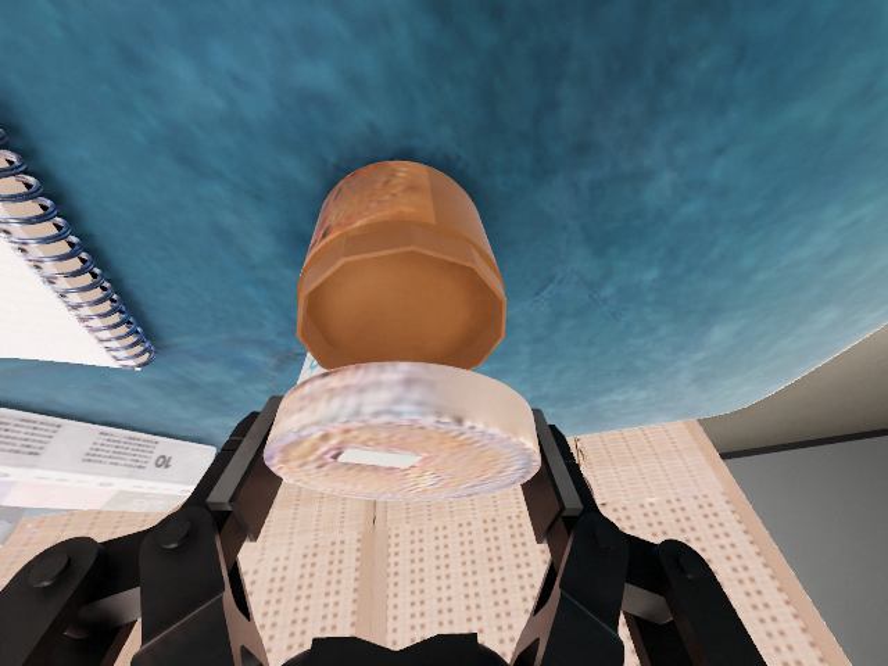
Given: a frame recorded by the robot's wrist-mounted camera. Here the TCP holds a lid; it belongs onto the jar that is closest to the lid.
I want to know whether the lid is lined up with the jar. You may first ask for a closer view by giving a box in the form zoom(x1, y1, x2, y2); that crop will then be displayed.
zoom(230, 140, 610, 520)
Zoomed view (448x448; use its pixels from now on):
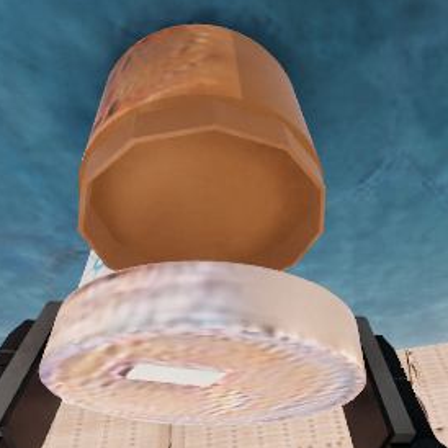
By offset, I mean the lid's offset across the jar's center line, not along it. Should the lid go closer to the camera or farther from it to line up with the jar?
Closer
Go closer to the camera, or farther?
Closer.
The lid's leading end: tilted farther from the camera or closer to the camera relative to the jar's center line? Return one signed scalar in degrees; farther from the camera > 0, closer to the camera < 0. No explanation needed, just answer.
-1.0
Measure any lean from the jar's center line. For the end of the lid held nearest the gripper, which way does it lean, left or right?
left
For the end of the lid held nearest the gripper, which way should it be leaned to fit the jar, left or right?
right
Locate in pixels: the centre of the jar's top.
(208, 231)
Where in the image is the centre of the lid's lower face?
(212, 340)
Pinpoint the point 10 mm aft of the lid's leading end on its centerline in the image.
(209, 375)
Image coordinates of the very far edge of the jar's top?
(210, 293)
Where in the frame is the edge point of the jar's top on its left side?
(80, 236)
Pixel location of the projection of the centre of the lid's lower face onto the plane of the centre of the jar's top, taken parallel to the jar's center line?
(209, 261)
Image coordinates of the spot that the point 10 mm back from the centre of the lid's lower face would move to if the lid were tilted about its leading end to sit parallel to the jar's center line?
(213, 374)
